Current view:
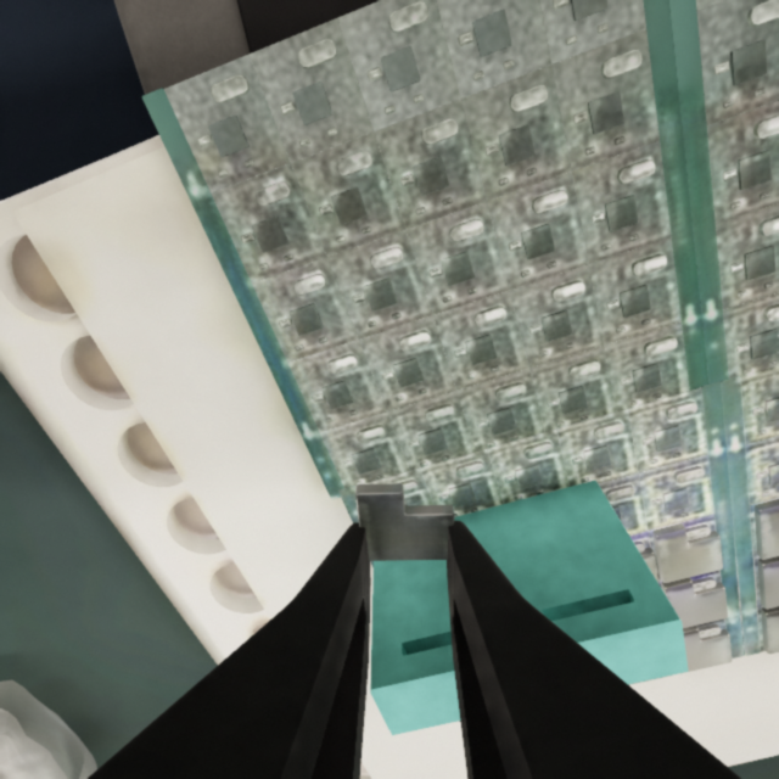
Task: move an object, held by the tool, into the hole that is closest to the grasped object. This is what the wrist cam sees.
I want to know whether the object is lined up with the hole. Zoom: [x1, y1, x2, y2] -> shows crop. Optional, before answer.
[310, 400, 590, 680]
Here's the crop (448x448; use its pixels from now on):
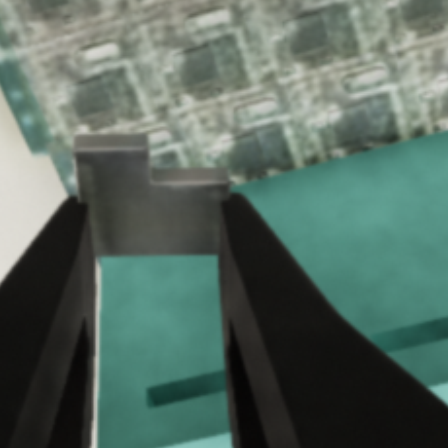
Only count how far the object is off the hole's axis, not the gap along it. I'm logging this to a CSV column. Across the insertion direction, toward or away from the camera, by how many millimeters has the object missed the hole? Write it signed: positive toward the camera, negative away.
1.7
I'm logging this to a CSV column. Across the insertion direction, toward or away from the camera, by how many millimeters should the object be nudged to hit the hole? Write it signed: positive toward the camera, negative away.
-1.7
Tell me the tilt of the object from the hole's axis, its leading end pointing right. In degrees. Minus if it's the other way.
-11.7
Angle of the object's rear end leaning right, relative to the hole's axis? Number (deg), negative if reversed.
11.7
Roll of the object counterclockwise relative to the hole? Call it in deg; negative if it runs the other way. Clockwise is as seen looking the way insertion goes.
-3.7
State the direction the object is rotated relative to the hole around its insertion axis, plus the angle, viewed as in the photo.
clockwise, 3.7°
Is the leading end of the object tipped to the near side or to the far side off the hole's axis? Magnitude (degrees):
Far side, 14.5 degrees
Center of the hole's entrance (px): [212, 383]
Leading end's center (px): [156, 249]
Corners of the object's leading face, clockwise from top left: [86, 243], [227, 241], [229, 256], [84, 258]
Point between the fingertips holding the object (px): [156, 231]
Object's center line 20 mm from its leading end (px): [151, 141]
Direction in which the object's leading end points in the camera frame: [0.05, 0.80, 0.59]
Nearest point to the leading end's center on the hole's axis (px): [155, 240]
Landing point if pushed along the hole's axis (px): [213, 393]
